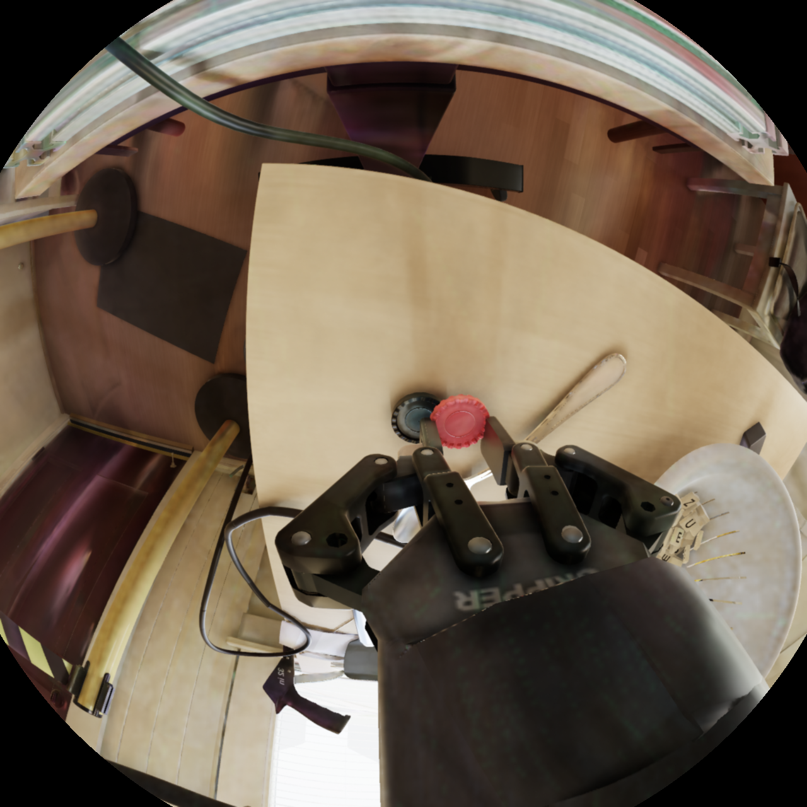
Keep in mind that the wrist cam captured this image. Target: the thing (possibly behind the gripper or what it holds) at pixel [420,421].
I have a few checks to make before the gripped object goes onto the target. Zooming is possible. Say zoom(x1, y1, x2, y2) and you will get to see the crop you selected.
zoom(340, 270, 560, 490)
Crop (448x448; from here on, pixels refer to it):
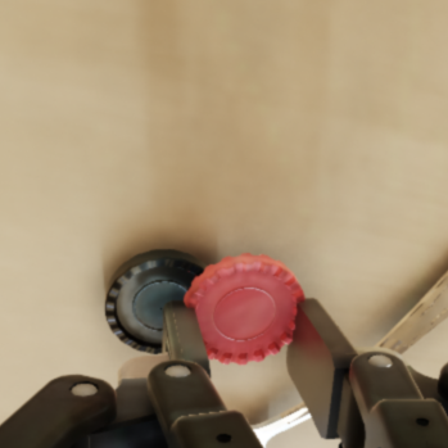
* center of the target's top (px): [163, 309]
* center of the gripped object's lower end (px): [242, 305]
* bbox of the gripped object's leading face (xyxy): [182, 252, 300, 354]
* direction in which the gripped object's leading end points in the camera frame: [-0.05, -0.51, 0.86]
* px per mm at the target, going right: 3.7
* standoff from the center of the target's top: 7.5 mm
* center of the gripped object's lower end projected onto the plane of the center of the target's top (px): [237, 290]

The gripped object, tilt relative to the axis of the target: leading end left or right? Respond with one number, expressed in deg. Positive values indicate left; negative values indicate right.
+1
